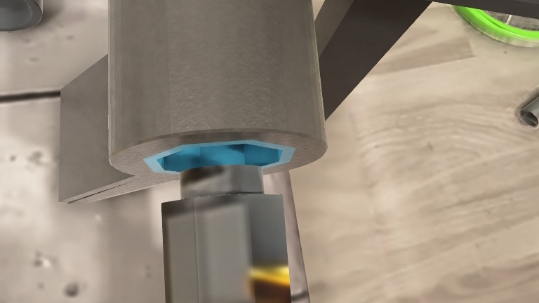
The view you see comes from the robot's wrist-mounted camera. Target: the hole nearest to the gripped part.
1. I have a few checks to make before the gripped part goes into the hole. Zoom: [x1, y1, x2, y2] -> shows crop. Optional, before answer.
[80, 13, 370, 303]
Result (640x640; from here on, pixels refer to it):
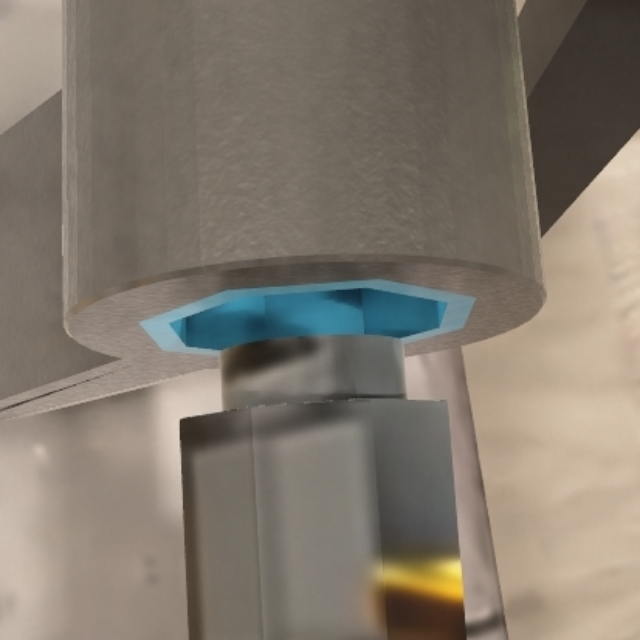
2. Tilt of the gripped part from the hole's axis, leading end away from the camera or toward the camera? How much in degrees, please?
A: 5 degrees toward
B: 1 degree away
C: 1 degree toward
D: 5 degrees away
A
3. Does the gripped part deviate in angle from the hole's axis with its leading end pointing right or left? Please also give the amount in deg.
0 degrees
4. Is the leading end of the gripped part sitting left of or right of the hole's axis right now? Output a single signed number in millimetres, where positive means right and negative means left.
0
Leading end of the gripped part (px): [311, 346]
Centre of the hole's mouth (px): [310, 325]
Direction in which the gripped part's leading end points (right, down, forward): [-0.07, -0.99, 0.15]
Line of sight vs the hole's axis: 78 degrees
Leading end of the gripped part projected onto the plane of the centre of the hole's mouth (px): [310, 325]
